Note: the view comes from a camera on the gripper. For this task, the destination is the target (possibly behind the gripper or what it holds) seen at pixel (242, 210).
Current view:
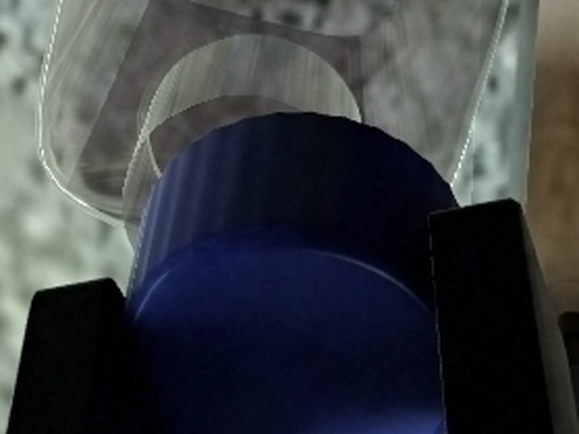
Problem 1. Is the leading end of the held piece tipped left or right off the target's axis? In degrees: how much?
0.7° right
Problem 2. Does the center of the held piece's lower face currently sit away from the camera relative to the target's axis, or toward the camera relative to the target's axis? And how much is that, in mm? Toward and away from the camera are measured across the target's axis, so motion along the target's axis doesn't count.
3 mm toward
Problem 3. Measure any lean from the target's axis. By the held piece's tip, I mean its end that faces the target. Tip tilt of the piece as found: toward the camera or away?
As found, the tip is tilted 12.1° toward the camera.
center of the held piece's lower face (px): [303, 249]
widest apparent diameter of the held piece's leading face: 330 px
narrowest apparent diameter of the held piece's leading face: 259 px
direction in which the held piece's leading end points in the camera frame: [0.10, -0.49, 0.86]
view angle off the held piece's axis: 38.7°
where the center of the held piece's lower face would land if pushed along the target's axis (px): [305, 189]
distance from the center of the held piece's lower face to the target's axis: 7 mm
